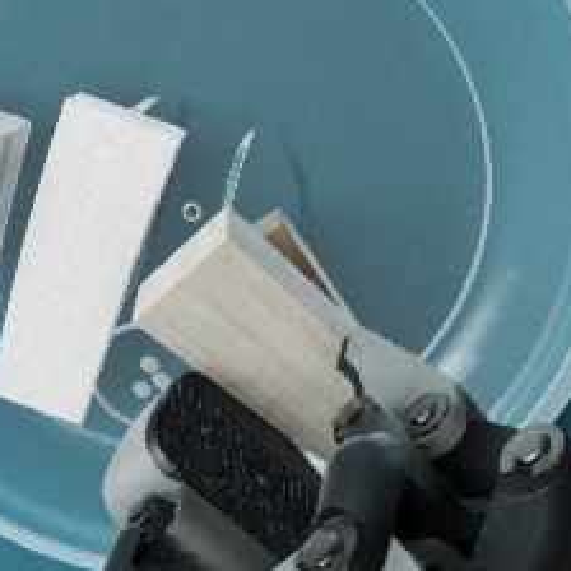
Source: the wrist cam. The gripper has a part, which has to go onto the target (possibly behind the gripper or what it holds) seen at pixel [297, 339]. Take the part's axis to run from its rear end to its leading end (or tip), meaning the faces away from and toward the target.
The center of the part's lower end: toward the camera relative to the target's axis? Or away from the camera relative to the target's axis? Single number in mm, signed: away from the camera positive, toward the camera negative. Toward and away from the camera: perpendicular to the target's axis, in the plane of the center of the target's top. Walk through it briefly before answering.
Leading end at (310, 355), target at (297, 339)
Gap along the axis ≈ 8.4 mm
Pushed straight on, it lands at (308, 340)
Its miss has a component of 2.2 px away from the camera
Scale that way ≈ 3.23 px/mm
Offset = 2.2 / 3.23 = 0.7 mm
Final answer: +0.7

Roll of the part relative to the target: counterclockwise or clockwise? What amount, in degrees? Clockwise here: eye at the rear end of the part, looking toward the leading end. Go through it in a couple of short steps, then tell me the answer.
Across its leading end, its midline runs from (268, 386) to (355, 323)
Matched to the target, that would run from (262, 381) to (361, 329)
So it's rolled about 10° counterclockwise
Final answer: Counterclockwise, 10°

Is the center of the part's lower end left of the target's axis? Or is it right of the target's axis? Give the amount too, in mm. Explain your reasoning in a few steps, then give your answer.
Leading end at (310, 355), target at (297, 339)
Gap along the axis ≈ 8.4 mm
Pushed straight on, it lands at (308, 340)
Its miss has a component of 10.5 px right
Scale that way ≈ 3.71 px/mm
Offset = 10.5 / 3.71 = 2.8 mm
Final answer: Right, 2.8 mm

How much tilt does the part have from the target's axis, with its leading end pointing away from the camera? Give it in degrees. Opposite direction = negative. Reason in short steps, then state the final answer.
If it were straight, the part would be seen about 31° from end-on
It's seen about 40° from end-on
Its rear end leans 40 - 31 = 9° away from the camera, so its leading end points toward the camera
Final answer: -9
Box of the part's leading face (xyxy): [138, 204, 448, 462]
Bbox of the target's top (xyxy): [185, 220, 396, 437]
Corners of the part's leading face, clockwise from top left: (138, 285), (227, 204), (448, 412), (368, 462)
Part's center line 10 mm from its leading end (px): (315, 381)
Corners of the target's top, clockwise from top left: (185, 283), (282, 220), (396, 389), (308, 437)
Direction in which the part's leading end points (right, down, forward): [-0.04, -0.62, 0.78]
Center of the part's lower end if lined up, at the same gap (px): (299, 355)
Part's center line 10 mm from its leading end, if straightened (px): (314, 376)
